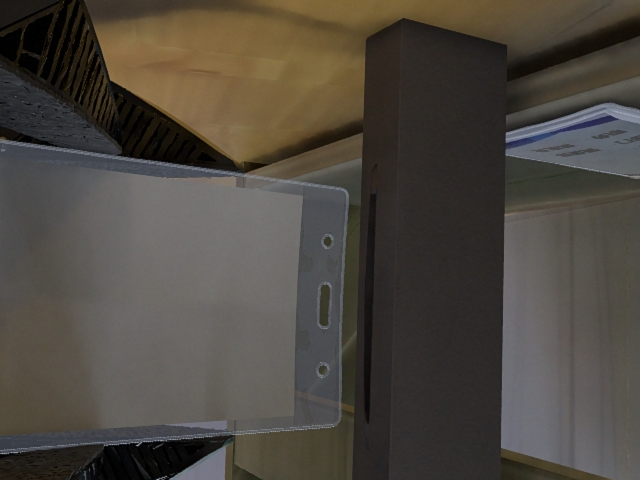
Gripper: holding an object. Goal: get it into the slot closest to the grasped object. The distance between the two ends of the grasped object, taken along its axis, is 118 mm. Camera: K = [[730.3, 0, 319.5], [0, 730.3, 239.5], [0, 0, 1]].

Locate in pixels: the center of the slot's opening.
(368, 304)
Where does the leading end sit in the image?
(343, 305)
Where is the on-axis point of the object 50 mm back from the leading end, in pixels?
(198, 301)
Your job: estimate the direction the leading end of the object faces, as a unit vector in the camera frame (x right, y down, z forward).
[0.83, 0.08, 0.55]
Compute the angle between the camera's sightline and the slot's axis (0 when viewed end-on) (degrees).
57°
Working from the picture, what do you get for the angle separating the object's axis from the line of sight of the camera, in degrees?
54°
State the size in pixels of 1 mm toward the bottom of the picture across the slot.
3.1
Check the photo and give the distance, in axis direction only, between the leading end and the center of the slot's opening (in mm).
9 mm
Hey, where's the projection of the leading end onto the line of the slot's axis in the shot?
(343, 303)
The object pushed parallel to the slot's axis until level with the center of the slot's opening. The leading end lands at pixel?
(368, 306)
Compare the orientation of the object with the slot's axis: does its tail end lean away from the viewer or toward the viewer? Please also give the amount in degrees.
toward, 5°
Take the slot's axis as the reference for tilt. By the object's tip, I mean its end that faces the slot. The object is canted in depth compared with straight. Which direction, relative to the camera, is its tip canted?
Away from the camera
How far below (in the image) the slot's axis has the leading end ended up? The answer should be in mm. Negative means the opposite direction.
1
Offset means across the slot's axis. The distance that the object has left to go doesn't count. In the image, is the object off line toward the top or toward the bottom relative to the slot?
Toward the bottom
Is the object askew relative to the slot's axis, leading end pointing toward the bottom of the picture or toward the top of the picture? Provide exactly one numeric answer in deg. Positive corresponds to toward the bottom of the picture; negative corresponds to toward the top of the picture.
0
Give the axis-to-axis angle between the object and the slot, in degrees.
5°
